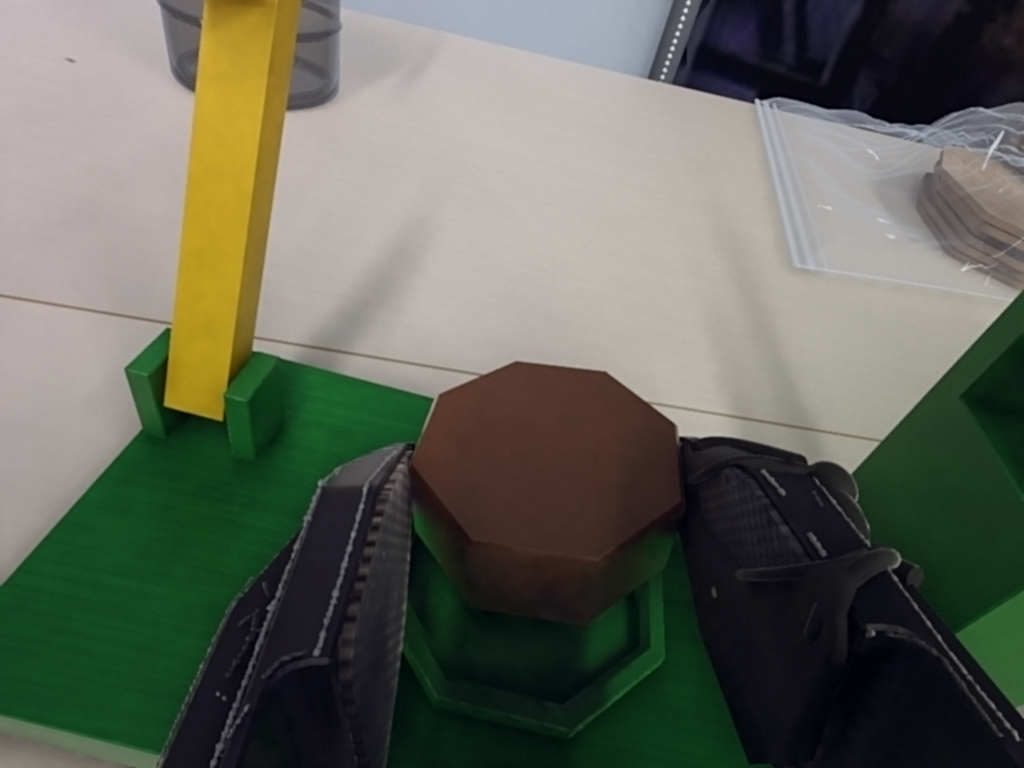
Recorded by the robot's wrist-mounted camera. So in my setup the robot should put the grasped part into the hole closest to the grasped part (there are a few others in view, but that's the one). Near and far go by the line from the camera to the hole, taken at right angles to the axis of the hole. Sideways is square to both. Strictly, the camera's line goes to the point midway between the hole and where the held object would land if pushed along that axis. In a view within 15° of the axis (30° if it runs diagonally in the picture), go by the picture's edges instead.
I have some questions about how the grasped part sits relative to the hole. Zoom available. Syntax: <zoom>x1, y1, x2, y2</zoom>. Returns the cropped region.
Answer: <zoom>290, 328, 730, 768</zoom>
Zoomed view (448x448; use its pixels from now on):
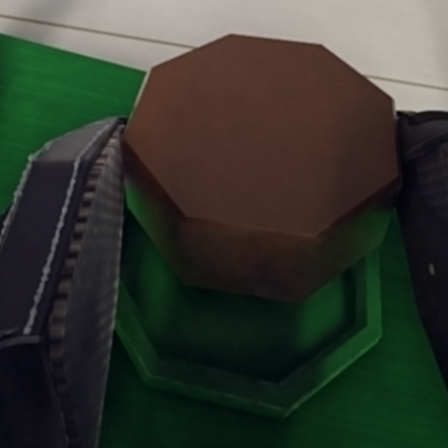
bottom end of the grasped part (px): [257, 185]
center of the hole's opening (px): [242, 241]
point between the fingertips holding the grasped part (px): [258, 124]
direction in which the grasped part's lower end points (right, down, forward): [-0.03, 0.77, 0.64]
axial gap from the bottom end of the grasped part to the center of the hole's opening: 10 mm
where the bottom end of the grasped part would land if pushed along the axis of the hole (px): [244, 216]
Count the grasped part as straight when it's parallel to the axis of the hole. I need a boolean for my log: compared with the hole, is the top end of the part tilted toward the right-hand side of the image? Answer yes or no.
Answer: no
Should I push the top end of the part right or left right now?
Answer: Right
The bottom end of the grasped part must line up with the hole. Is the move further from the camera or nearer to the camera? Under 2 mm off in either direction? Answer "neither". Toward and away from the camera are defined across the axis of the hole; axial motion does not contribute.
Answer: nearer
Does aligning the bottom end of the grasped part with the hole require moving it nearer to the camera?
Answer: yes
